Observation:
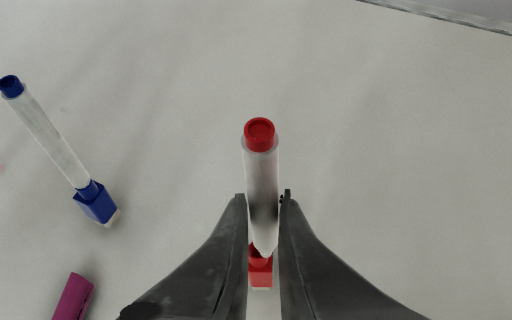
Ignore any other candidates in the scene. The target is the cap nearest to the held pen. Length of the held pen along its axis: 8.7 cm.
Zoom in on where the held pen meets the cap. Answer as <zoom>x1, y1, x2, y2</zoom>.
<zoom>220, 210, 330, 320</zoom>
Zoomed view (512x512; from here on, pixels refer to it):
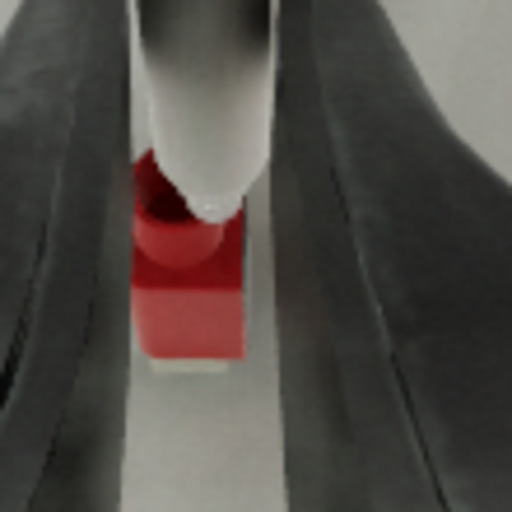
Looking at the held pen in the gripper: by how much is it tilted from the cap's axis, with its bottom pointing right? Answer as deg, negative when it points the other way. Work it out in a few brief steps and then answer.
Bottom at (215, 211)
30 mm back along its center line: (207, 70)
If it were straight, that would be at (203, 64)
The difference has a component of 3.2 px right
At about 13.48 px/mm, that's 3.2 / 13.48 = 0.2 mm
Its top leans asin(0.2 / 30) = 0° that way
Final answer: 0
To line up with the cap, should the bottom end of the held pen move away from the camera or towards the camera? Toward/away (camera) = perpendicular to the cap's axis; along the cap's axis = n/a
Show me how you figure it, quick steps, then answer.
Bottom at (215, 211), cap at (174, 185)
Gap along the axis ≈ 16.0 mm
Pushed straight in, it lands at (220, 274)
Its miss has a component of 93.4 px towards the camera
Scale that way ≈ 10.22 px/mm
Offset = 93.4 / 10.22 = 9.1 mm
Final answer: away
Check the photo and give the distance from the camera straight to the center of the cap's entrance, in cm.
20.3 cm
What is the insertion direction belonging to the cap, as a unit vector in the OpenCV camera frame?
[0.05, 0.54, 0.84]
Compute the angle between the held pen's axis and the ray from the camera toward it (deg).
20
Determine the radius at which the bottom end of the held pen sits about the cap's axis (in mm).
9.8
